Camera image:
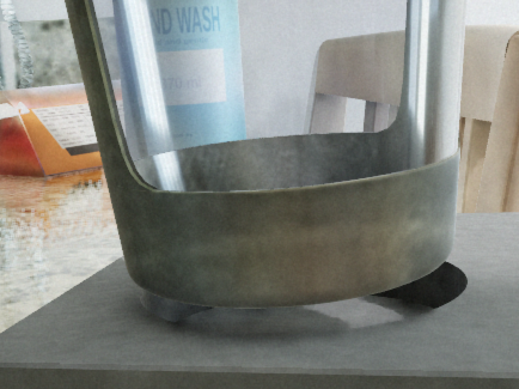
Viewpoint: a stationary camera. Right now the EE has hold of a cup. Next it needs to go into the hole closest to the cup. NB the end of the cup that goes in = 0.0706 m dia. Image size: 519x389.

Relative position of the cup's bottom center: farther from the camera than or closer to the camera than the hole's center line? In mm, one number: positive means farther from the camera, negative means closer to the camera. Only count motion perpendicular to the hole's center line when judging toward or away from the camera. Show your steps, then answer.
Bottom at [290, 261], hole at [302, 282]
Gap along the axis ≈ 6.5 mm
Pushed straight in, it lands at [292, 290]
Its miss has a component of 8.1 px closer to the camera
Scale that way ≈ 1.19 px/mm
Offset = 8.1 / 1.19 = 6.8 mm
=> -6.8
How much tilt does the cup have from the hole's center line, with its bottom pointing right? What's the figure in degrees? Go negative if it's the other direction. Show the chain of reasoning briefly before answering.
Bottom at [290, 261]
50 mm back along its center line: [271, 18]
If it were straight, that would be at [277, 17]
The difference has a component of 6.2 px left
At about 5.04 px/mm, that's 6.2 / 5.04 = 1.2 mm
Its top leans asin(1.2 / 50) = 1° that way, so its bottom points right
=> 1
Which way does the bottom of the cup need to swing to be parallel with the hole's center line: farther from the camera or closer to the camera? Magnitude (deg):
1° closer
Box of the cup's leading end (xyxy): [132, 224, 450, 312]
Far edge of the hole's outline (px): [300, 246]
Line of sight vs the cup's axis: 75°
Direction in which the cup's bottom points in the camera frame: [0.08, 0.95, 0.29]
